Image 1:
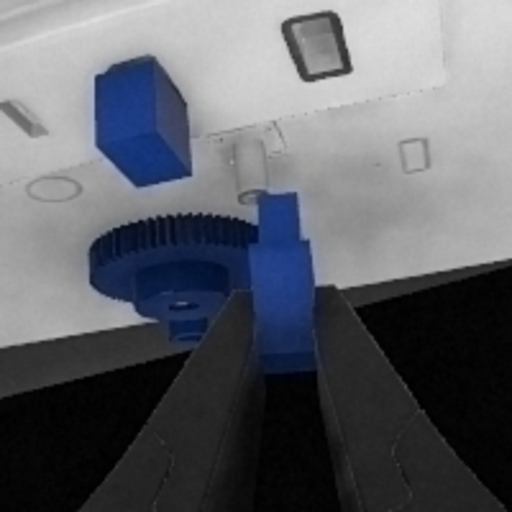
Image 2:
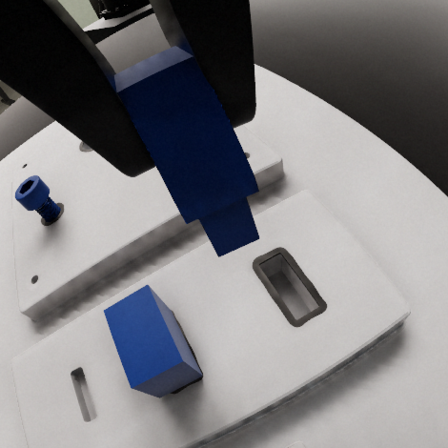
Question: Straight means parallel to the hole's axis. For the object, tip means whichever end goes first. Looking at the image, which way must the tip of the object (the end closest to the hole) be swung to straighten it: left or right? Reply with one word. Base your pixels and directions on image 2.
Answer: left
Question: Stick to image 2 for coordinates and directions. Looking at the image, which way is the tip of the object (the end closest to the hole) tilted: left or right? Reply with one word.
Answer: right
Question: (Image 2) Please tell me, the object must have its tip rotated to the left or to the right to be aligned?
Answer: To the left.
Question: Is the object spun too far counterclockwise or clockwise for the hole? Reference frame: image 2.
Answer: Clockwise
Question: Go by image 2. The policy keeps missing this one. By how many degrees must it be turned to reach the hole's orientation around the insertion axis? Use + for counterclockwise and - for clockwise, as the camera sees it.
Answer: 8°
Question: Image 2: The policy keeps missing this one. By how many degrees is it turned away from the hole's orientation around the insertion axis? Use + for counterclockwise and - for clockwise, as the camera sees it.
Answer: -8°
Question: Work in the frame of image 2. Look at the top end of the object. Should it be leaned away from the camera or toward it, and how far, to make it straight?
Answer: Toward the camera, 6 degrees
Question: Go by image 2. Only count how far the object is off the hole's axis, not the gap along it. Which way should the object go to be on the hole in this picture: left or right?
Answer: right
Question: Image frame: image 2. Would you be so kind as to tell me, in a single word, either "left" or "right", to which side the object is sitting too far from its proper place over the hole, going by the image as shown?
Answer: left
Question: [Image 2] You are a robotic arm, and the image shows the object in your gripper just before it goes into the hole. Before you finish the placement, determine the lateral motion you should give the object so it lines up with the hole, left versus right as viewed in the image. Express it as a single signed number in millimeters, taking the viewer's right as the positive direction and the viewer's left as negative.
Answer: +11 mm
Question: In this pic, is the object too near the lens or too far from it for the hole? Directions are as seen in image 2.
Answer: Too near
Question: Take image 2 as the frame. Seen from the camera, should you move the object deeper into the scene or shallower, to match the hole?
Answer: Deeper
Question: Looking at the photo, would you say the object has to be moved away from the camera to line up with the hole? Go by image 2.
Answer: Yes
